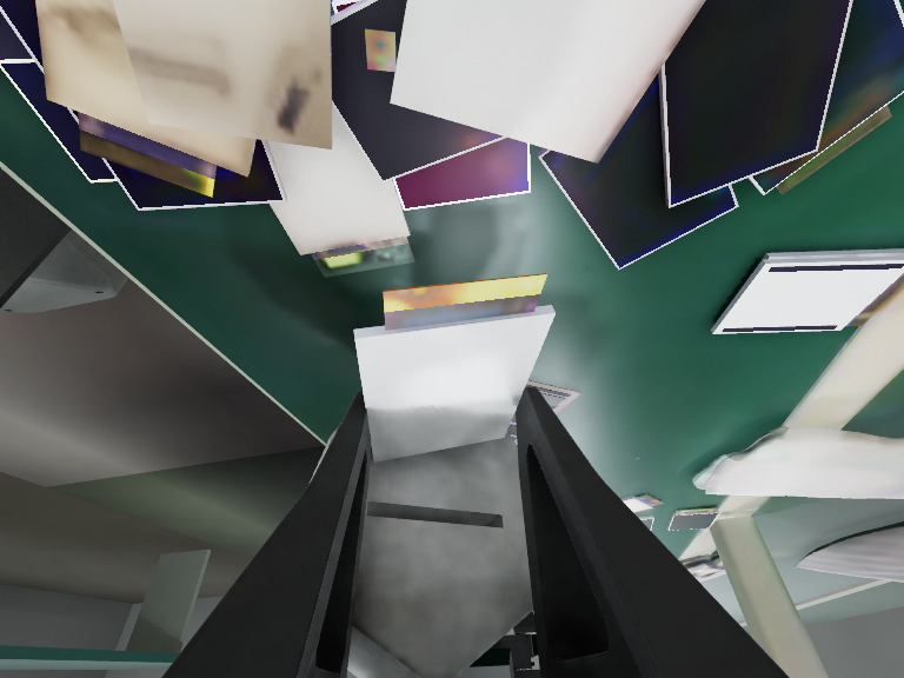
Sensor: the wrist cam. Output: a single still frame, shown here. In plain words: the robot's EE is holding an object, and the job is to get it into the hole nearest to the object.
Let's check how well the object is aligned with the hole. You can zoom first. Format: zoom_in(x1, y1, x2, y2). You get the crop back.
zoom_in(180, 130, 690, 640)
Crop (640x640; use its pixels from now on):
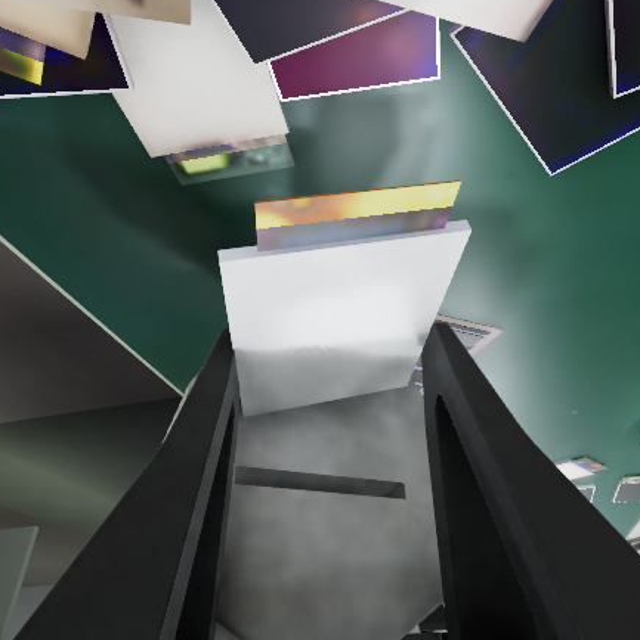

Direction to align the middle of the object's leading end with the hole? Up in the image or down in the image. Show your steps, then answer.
Leading end at (326, 396), hole at (324, 483)
Gap along the axis ≈ 7.0 mm
Pushed straight in, it lands at (317, 407)
Its miss has a component of 74.5 px up in the image
Scale that way ≈ 3.77 px/mm
Offset = 74.5 / 3.77 = 19.8 mm
=> down

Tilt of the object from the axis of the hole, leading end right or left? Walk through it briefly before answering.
Leading end at (326, 396)
50 mm back along its center line: (345, 285)
If it were straight, that would be at (422, 293)
The difference has a component of 73.7 px left
At about 4.78 px/mm, that's 73.7 / 4.78 = 15.4 mm
Its rear end leans asin(15.4 / 50) = 18° that way, so its leading end points right
=> right

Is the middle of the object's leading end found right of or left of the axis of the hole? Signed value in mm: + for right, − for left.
-2.6

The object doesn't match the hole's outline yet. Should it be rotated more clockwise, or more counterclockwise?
It should be rotated more clockwise.

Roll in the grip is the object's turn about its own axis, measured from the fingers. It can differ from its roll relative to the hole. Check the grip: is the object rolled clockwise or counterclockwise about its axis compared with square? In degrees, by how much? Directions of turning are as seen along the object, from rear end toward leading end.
counterclockwise, 11 degrees
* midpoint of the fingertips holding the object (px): (334, 338)
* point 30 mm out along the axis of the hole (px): (377, 441)
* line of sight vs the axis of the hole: 27 degrees
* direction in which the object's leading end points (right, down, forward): [-0.09, 0.62, 0.78]
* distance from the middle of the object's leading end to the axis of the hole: 20.0 mm
